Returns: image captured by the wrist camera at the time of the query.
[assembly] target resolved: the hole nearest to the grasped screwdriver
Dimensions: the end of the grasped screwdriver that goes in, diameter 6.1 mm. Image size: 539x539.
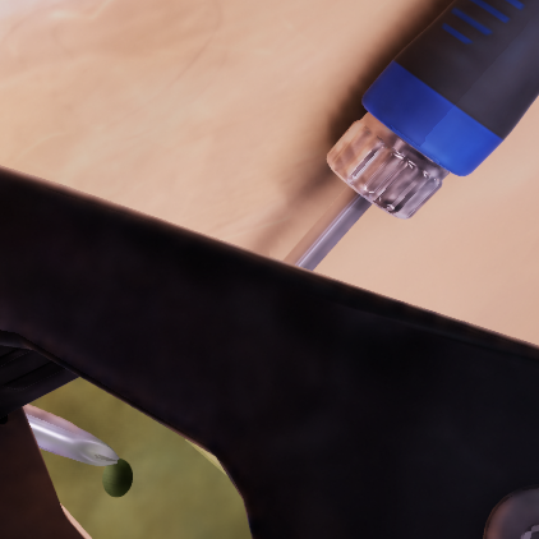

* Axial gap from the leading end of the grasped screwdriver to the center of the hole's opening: 1.7 mm
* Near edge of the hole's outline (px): [132, 481]
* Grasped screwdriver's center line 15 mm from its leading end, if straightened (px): [60, 444]
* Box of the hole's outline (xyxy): [102, 458, 132, 497]
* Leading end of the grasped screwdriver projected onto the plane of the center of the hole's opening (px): [122, 461]
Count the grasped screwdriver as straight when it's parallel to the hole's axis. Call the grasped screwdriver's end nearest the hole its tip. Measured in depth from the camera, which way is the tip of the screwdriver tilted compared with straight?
Toward the camera
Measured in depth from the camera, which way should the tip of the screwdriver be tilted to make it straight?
Away from the camera
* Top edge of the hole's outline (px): [121, 458]
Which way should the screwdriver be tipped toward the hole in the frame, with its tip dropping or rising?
rising
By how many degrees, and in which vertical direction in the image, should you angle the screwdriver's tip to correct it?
5° up
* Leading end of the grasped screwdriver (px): [116, 459]
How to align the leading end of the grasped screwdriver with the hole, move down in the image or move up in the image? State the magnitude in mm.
Down, 3.0 mm
